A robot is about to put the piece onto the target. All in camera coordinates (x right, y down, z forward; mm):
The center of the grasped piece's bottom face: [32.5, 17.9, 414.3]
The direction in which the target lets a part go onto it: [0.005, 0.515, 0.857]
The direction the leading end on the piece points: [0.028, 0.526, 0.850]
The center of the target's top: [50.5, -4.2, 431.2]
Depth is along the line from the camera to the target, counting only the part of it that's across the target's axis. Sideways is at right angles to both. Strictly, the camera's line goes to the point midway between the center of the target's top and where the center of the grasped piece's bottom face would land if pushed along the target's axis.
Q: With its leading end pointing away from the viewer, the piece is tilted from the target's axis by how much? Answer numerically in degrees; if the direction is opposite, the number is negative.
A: 0
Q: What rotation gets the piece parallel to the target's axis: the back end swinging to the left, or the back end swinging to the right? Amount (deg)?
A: Right, 1 degree
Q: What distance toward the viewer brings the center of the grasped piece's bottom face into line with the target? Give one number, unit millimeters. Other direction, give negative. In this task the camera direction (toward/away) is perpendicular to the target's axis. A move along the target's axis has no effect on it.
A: -30.5
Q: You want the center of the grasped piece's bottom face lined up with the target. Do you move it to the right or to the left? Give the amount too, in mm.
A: Right, 12.6 mm
